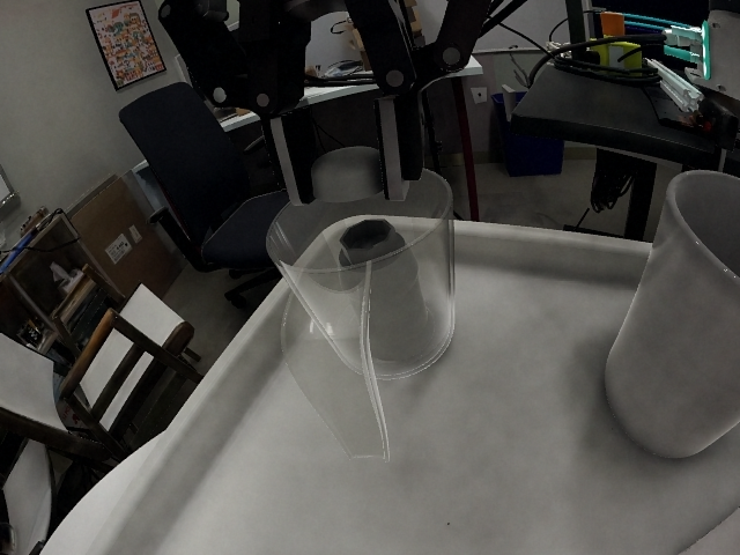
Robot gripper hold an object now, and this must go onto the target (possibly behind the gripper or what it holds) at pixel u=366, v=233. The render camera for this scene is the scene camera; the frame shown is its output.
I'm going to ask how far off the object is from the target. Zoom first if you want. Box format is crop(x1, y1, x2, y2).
crop(250, 130, 440, 320)
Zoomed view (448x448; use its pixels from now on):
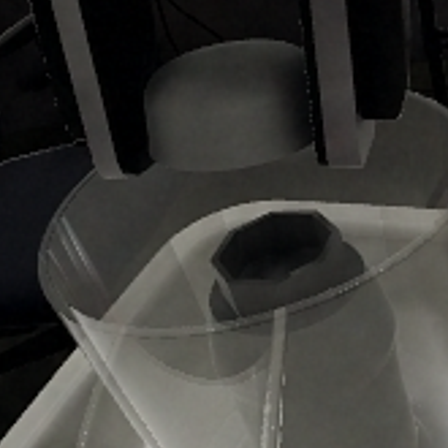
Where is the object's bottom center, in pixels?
(239, 129)
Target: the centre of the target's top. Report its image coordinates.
(273, 245)
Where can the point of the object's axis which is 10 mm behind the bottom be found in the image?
(228, 74)
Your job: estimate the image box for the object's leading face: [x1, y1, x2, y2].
[148, 95, 331, 171]
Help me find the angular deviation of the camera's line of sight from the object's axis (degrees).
68
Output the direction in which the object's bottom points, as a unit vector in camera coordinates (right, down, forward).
[0.14, 0.77, 0.62]
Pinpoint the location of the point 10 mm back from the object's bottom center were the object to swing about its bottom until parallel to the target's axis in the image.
(222, 76)
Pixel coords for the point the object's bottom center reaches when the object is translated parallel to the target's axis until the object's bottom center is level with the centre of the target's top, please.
(277, 250)
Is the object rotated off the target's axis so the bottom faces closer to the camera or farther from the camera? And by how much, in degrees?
1 deg closer
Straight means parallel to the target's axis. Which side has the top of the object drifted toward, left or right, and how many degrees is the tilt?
Right, 7°
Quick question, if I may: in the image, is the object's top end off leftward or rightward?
It is off 7° rightward.
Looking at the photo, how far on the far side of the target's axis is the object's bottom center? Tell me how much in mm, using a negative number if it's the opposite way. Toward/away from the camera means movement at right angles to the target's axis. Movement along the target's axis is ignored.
-1.9
